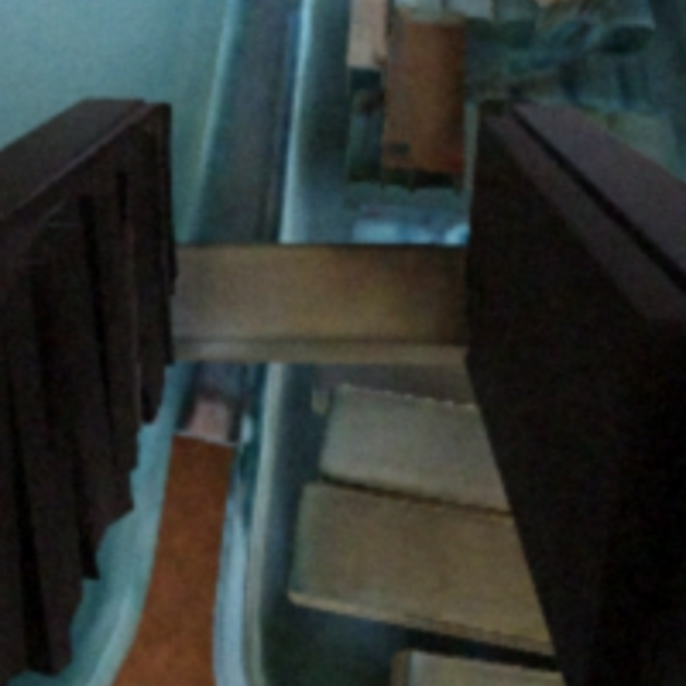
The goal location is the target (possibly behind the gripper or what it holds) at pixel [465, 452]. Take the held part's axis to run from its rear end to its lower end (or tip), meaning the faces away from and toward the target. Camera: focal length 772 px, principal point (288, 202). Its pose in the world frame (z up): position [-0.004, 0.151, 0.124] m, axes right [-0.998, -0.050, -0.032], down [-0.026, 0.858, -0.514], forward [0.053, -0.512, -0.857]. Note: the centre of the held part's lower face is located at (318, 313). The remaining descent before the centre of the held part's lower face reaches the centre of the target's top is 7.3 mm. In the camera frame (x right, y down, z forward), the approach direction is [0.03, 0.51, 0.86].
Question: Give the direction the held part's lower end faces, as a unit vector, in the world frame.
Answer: [0.00, -0.01, -1.00]
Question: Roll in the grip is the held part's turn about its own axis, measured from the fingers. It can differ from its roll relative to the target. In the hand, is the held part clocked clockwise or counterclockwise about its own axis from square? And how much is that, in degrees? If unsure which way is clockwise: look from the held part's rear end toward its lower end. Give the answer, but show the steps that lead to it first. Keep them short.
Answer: Across its lower end, its midline runs from (178, 311) to (460, 315)
Square in the fingers, that would run from (179, 309) to (461, 317)
So it's rolled about 1° counterclockwise
Answer: Counterclockwise, 1°
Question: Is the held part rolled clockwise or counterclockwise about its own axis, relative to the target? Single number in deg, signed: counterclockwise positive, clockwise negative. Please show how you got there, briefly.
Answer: Across its lower end, its midline runs from (178, 311) to (460, 315)
Matched to the target, that would run from (182, 291) to (461, 335)
So it's rolled about 9° counterclockwise
Answer: 9
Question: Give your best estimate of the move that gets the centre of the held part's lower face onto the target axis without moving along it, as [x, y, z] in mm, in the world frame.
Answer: [-17.3, 13.5, 0.0]
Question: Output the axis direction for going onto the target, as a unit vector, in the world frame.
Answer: [0.00, 0.00, -1.00]
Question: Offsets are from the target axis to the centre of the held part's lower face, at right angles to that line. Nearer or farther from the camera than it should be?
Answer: farther
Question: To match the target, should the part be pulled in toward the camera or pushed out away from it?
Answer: Pulled in
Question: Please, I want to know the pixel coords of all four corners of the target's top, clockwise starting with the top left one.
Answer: (330, 379), (613, 426), (617, 534), (314, 479)
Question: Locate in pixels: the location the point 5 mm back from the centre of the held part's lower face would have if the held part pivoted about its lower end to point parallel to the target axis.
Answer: (319, 295)
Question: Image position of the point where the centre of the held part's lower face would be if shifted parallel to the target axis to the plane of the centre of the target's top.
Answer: (318, 336)
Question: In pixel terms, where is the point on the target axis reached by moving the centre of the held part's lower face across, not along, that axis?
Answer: (476, 436)
